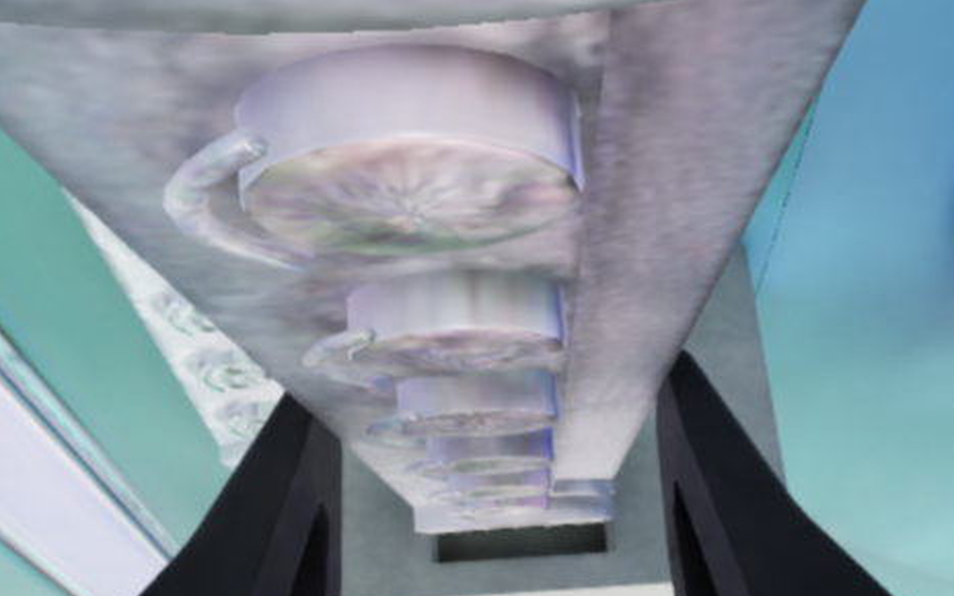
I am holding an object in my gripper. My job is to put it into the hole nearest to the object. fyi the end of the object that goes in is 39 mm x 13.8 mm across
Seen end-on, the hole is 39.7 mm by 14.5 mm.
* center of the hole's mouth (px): (522, 524)
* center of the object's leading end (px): (513, 493)
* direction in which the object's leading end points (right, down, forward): [-0.01, 0.25, 0.97]
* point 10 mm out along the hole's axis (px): (522, 509)
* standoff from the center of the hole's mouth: 19 mm
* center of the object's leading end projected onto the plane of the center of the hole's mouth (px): (514, 524)

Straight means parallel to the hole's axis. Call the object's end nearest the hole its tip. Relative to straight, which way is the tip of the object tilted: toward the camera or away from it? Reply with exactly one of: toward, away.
away

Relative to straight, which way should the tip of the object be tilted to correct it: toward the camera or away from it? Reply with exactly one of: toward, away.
toward

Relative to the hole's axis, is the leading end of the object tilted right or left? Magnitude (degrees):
1 degree right

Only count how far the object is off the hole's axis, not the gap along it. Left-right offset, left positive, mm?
2 mm

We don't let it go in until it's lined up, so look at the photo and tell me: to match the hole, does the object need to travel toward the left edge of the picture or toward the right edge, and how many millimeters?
Toward the right edge, 2 mm

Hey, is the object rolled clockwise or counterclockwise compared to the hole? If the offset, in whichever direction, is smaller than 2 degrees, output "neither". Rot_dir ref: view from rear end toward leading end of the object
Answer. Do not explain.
neither
